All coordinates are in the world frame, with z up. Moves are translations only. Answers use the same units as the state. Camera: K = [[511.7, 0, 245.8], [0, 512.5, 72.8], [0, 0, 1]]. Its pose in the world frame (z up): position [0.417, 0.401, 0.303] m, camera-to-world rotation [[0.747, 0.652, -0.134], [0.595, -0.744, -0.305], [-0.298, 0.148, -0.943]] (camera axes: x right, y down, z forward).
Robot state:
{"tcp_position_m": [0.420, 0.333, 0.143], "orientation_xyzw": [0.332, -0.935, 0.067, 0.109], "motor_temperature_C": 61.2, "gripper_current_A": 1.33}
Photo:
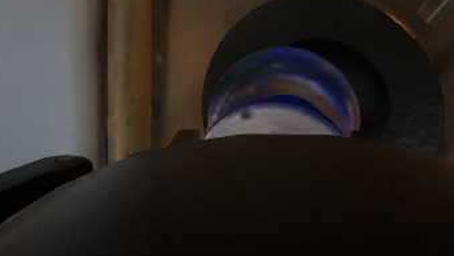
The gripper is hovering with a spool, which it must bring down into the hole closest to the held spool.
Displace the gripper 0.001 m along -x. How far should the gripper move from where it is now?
[-0.001, 0.000, 0.000]
